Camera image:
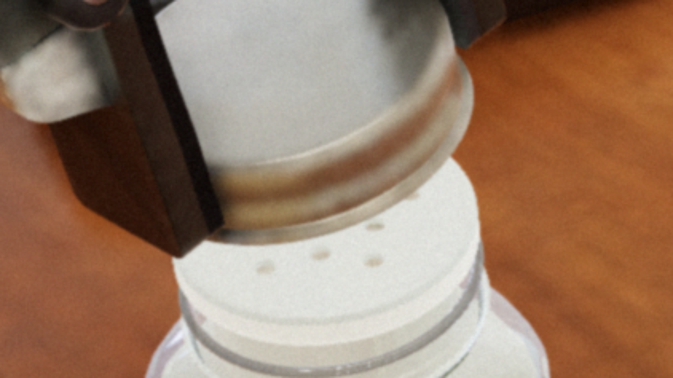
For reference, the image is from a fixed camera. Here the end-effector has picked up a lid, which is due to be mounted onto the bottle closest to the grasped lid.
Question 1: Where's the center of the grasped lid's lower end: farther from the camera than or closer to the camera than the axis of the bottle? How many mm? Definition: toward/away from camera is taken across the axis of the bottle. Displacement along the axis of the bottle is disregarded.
2 mm closer
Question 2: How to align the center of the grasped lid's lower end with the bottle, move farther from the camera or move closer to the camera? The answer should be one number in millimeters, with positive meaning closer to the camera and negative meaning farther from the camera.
-2
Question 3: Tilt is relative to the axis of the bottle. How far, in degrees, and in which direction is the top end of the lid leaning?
7° to the left
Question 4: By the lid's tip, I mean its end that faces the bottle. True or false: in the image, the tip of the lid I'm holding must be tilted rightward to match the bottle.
False
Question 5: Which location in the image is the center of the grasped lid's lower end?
(299, 130)
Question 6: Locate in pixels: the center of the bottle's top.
(322, 216)
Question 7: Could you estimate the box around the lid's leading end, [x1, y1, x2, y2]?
[125, 20, 474, 248]
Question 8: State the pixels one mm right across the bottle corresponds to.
7.8
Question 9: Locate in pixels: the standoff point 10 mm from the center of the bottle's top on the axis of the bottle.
(313, 155)
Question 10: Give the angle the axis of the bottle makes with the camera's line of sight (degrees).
51
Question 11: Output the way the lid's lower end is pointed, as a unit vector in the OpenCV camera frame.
[0.18, 0.74, 0.65]
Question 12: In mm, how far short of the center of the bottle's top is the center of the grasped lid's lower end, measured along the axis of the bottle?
15 mm
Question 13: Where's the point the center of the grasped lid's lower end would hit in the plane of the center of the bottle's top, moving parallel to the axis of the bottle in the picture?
(313, 225)
